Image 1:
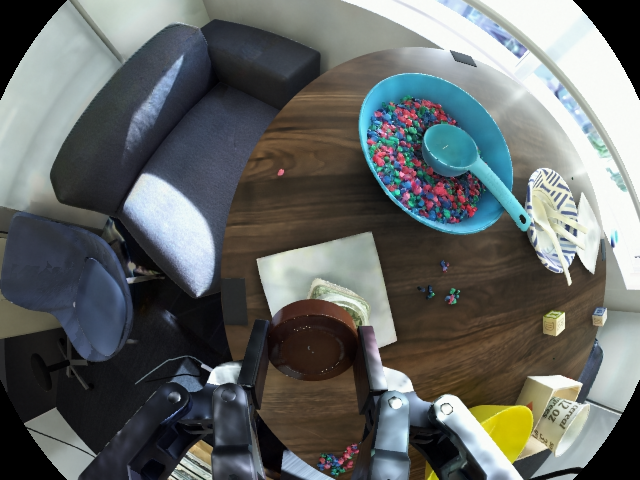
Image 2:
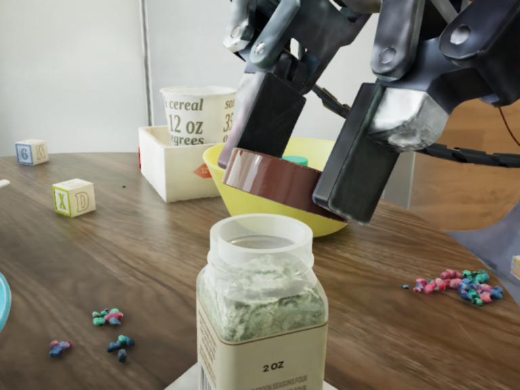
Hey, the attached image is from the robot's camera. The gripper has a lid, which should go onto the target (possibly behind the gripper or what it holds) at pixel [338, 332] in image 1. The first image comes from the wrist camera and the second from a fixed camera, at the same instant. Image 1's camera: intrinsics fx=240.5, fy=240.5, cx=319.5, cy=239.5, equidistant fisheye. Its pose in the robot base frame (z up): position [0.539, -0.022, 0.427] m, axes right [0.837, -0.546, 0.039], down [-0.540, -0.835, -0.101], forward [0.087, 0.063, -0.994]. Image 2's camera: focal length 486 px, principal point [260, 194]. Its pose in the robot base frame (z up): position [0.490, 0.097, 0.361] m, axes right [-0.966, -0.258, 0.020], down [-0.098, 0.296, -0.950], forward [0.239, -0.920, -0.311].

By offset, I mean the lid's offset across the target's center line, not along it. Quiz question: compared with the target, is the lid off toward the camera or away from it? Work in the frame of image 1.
Toward it
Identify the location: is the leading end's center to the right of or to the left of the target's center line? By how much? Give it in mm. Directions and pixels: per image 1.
Left, 13.9 mm
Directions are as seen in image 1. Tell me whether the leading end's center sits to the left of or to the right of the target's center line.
Left
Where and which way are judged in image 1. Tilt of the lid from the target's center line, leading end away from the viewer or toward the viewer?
Toward
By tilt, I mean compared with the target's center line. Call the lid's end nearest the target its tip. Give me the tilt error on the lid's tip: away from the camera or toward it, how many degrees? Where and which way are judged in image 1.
Toward the camera, 22.5°
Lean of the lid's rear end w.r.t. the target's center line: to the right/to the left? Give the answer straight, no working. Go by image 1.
Left
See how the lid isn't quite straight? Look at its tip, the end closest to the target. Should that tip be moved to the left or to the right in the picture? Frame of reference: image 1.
Left
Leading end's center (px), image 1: [312, 336]
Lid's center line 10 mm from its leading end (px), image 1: [312, 349]
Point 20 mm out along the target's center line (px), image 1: [343, 343]
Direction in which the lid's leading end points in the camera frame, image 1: [-0.04, -0.30, 0.95]
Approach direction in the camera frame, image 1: [-0.04, 0.10, 0.99]
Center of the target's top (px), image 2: [261, 231]
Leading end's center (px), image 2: [285, 202]
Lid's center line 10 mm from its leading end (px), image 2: [294, 174]
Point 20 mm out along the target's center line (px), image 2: [262, 178]
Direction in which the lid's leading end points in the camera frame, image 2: [-0.31, 0.95, 0.03]
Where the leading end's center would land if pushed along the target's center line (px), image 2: [283, 246]
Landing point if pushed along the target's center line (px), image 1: [312, 328]
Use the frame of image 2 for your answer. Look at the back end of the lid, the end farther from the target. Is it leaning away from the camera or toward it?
Away
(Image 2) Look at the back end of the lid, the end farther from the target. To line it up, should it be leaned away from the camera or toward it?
Toward it
